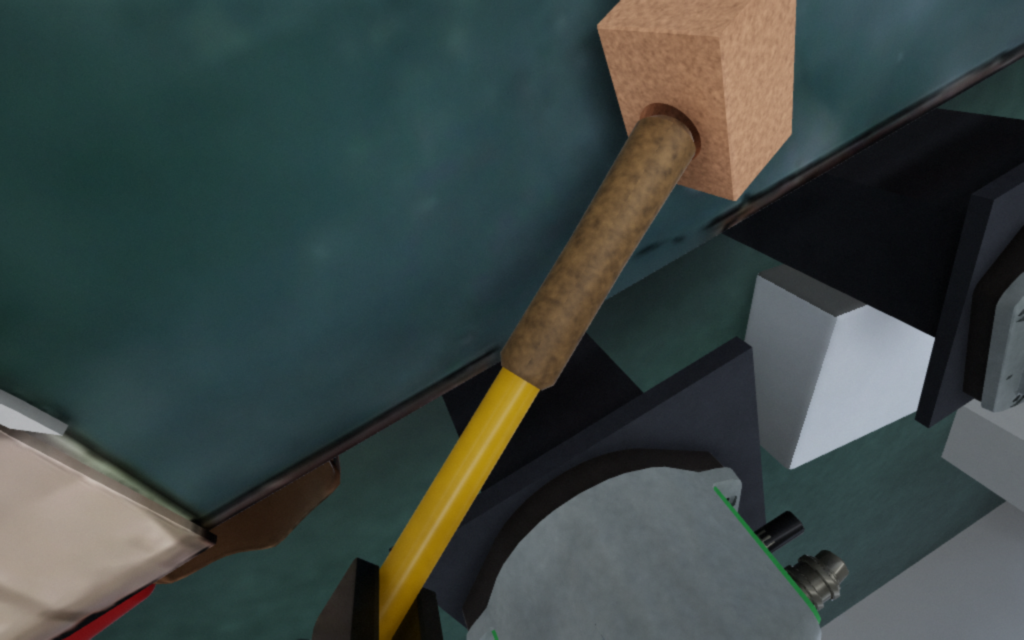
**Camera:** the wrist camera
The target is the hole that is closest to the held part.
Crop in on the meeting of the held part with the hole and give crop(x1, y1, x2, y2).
crop(490, 30, 800, 340)
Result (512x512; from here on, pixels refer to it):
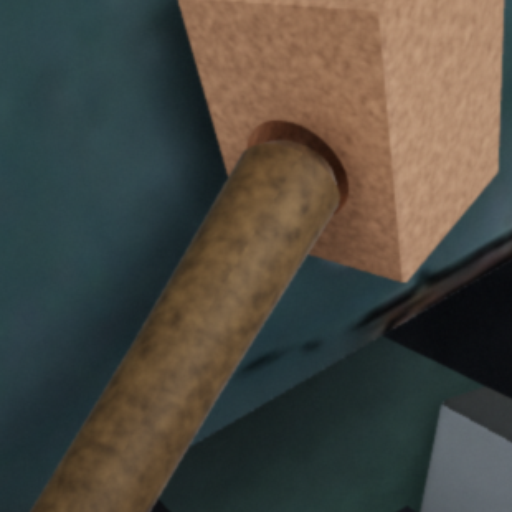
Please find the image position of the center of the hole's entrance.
(296, 171)
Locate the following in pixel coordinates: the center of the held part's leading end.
(296, 168)
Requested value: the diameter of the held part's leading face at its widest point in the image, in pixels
94 px
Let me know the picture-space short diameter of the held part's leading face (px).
54 px
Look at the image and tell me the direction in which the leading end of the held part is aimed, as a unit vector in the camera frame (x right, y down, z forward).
[0.52, -0.85, 0.08]
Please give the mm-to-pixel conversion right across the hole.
5.4
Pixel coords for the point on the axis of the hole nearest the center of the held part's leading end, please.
(282, 186)
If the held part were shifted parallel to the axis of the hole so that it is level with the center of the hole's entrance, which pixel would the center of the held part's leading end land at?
(310, 152)
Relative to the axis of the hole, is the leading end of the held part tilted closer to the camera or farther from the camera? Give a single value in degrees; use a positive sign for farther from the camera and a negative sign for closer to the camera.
-3.6
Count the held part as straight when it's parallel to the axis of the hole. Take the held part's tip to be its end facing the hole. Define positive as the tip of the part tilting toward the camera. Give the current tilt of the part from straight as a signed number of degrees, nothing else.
3.6
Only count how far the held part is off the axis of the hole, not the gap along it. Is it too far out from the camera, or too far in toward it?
Too far in toward the camera, 6.4 mm.
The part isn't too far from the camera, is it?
No, it isn't.
